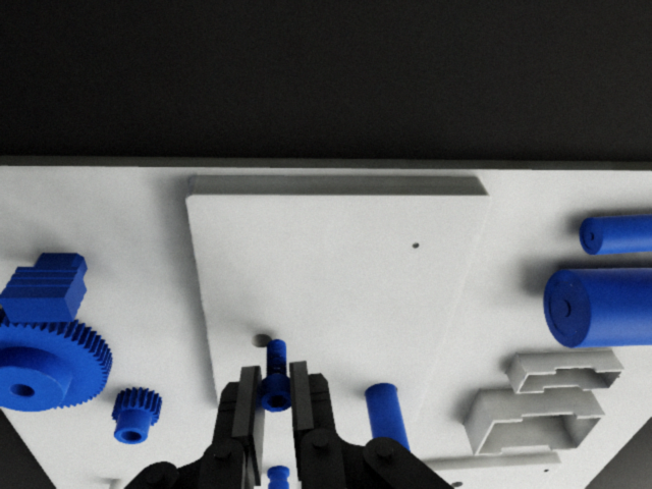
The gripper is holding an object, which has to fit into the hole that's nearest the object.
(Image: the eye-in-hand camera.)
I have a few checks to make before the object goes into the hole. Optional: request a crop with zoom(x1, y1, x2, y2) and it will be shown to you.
zoom(210, 310, 330, 430)
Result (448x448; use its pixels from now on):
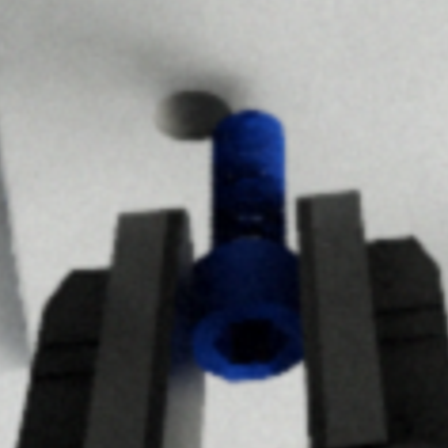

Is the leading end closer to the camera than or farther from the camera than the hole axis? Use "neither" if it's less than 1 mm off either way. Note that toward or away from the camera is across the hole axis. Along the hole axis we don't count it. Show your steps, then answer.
Leading end at (247, 134), hole at (191, 117)
Gap along the axis ≈ 4.3 mm
Pushed straight in, it lands at (247, 104)
Its miss has a component of 12.1 px closer to the camera
Scale that way ≈ 5.56 px/mm
Offset = 12.1 / 5.56 = 2.2 mm
=> Closer

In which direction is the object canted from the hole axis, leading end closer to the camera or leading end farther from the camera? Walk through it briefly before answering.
If it were straight, the object would be seen about 52° from end-on
It's seen about 47° from end-on
Its rear end leans 52 - 47 = 5° closer to the camera, so its leading end points farther from the camera
=> Farther

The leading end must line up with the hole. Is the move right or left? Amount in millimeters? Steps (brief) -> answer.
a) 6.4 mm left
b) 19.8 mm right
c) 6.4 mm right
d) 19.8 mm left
Leading end at (247, 134), hole at (191, 117)
Gap along the axis ≈ 4.3 mm
Pushed straight in, it lands at (247, 104)
Its miss has a component of 55.8 px right
Scale that way ≈ 8.71 px/mm
Offset = 55.8 / 8.71 = 6.4 mm
=> a
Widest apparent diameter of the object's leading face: 74 px
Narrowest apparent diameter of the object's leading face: 51 px
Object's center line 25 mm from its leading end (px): (249, 316)
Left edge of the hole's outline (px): (152, 118)
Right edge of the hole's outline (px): (231, 116)
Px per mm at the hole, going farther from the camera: 5.5
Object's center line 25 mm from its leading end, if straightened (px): (248, 330)
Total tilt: 5°
